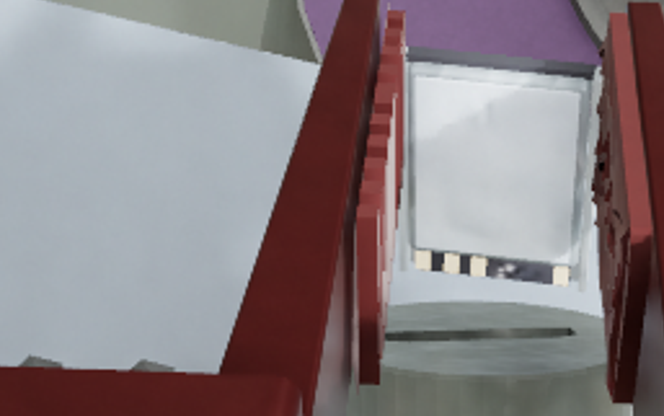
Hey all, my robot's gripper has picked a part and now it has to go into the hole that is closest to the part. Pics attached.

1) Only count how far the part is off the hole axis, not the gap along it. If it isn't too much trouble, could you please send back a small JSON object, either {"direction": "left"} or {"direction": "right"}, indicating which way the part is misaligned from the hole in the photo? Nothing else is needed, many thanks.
{"direction": "right"}
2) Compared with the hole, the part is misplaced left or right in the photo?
Right
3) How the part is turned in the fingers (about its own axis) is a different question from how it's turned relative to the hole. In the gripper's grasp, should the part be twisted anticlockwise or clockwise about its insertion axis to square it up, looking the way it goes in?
Anticlockwise
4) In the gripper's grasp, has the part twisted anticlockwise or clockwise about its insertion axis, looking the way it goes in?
Clockwise
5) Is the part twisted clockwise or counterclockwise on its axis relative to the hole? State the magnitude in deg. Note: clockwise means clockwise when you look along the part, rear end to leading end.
clockwise, 20.7°
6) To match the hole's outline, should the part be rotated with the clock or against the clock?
against
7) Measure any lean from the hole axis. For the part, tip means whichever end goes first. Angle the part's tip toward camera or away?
toward
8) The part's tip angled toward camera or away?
away
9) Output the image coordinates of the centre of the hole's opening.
[480, 334]
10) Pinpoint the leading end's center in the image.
[493, 276]
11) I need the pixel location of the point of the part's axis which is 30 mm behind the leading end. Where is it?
[500, 68]
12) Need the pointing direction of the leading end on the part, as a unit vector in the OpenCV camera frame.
[-0.03, 0.81, 0.59]
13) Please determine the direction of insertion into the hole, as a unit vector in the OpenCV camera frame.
[-0.03, 0.99, 0.16]
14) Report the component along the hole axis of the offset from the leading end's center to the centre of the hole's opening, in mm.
7.5 mm
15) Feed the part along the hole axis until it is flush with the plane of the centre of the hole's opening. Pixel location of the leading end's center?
[492, 335]
